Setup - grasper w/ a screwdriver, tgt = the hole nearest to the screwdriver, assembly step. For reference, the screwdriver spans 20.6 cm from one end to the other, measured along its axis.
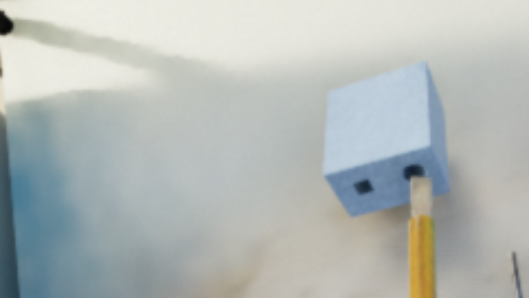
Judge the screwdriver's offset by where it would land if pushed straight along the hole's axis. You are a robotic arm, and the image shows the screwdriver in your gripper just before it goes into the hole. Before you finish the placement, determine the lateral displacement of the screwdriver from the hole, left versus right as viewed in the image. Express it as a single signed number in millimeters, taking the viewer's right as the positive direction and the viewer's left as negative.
+2 mm
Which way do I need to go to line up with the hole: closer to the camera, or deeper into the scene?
Deeper into the scene.
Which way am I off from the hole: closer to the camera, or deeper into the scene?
Closer to the camera.
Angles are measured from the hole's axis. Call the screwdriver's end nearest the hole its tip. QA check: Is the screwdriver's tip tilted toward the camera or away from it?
The tip is tilted 9° toward the camera.
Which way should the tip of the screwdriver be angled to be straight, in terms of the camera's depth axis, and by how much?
Away from the camera, 9°
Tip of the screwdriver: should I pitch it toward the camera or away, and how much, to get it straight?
Away, 9°
